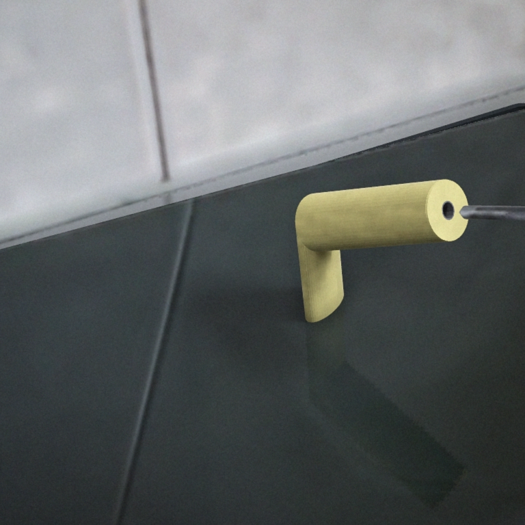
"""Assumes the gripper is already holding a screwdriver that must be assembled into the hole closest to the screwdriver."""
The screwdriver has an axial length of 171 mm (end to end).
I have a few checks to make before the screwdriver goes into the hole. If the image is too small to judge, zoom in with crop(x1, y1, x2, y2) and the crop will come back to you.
crop(345, 140, 525, 320)
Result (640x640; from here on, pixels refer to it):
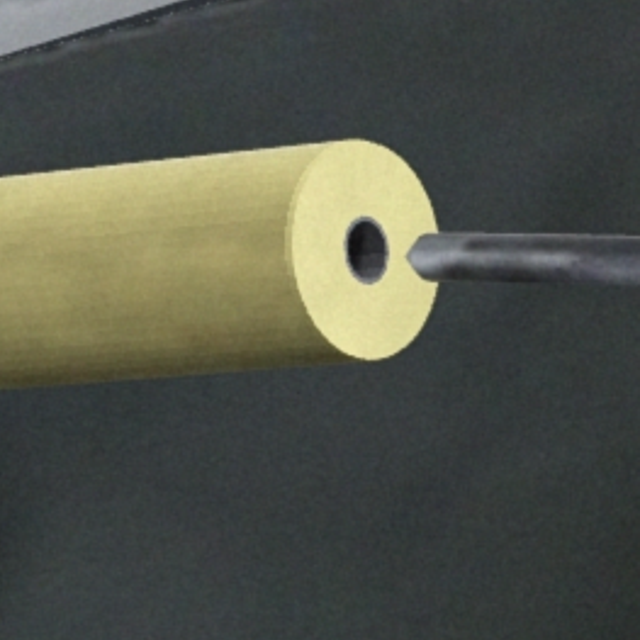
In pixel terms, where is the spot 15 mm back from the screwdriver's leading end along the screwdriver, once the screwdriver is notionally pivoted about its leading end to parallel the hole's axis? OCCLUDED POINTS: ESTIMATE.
[550, 243]
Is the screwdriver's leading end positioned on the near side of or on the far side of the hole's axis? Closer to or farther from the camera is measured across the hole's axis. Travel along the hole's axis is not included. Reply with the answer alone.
near side
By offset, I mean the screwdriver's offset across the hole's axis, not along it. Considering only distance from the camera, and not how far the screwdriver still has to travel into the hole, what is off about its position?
It is too close to the camera
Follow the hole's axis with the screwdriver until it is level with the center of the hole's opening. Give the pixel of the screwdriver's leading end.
[304, 265]
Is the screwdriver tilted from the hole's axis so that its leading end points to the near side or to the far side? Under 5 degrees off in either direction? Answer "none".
far side
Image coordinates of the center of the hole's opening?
[366, 250]
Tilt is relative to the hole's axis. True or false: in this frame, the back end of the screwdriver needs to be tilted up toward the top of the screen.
True
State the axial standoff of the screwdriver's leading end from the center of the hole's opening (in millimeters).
11 mm
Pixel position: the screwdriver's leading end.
[404, 256]
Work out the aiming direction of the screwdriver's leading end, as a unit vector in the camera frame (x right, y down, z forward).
[-0.56, -0.02, 0.83]
